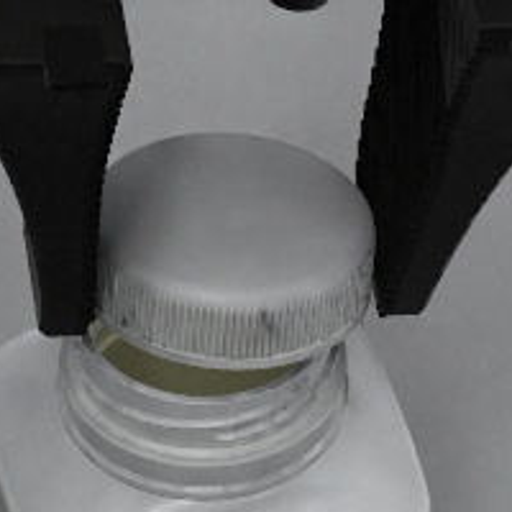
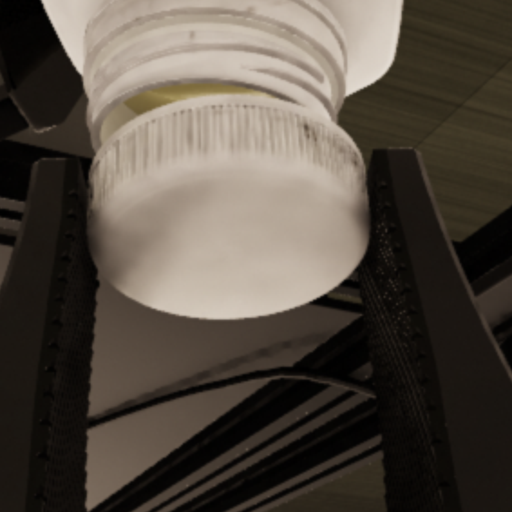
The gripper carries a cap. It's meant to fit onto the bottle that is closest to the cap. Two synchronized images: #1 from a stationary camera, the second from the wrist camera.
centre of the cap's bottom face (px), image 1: [224, 279]
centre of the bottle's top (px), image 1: [204, 307]
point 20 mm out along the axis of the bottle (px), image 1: [205, 203]
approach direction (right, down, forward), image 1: [-0.03, 0.68, 0.73]
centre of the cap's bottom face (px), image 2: [227, 186]
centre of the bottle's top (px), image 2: [211, 148]
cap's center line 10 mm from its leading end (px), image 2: [230, 243]
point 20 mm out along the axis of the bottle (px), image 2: [203, 273]
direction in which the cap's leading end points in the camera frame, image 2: [-0.06, -0.80, 0.60]
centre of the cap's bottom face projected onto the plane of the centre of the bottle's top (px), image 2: [229, 151]
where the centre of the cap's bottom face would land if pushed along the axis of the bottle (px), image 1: [224, 309]

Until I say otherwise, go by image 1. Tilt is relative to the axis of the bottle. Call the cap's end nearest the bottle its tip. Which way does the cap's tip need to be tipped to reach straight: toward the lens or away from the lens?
Away from the lens, by 9°.

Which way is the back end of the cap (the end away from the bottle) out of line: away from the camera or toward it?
Away from the camera

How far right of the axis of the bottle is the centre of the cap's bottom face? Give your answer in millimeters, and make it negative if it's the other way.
3

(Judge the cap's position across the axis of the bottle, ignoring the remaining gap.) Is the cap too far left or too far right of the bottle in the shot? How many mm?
Right, 3 mm

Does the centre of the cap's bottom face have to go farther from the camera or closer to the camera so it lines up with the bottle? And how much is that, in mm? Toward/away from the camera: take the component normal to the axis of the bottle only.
0 mm

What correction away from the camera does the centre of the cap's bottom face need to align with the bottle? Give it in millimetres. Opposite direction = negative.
0

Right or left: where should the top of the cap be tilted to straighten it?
left

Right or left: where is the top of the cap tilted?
right
